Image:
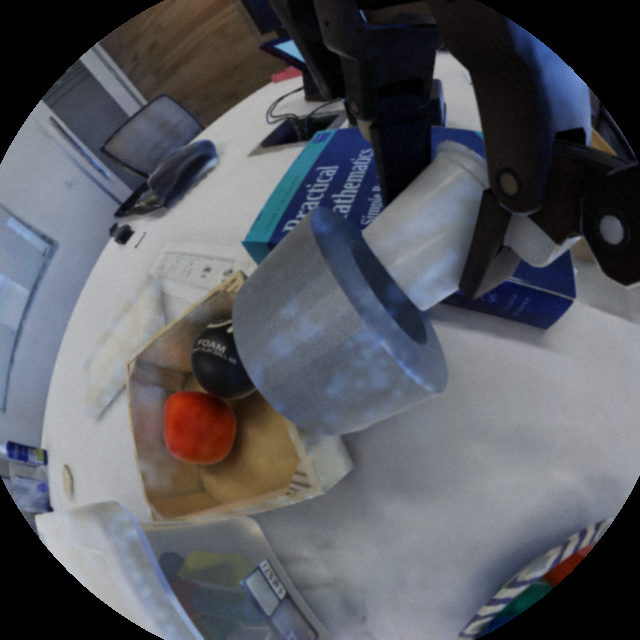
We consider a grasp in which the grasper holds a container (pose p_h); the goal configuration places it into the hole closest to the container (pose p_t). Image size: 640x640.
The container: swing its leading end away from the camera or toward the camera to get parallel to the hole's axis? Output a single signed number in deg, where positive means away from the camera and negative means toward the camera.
4
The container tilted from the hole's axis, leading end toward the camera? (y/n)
yes
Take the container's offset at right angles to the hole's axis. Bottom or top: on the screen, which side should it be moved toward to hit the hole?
bottom
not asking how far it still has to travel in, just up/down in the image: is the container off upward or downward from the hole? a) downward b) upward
b
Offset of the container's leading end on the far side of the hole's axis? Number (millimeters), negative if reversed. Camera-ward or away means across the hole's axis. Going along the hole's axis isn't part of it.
2.6
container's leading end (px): [393, 271]
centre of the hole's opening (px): [392, 289]
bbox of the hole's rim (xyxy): [350, 239, 427, 345]
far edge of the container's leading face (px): [397, 269]
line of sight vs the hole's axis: 78°
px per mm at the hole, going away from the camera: 0.6
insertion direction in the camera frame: [-0.69, 0.52, 0.50]
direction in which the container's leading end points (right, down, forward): [-0.70, 0.57, 0.44]
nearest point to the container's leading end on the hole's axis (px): [401, 283]
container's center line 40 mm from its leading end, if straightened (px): [476, 208]
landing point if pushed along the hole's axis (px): [385, 277]
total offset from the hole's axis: 6.0 mm
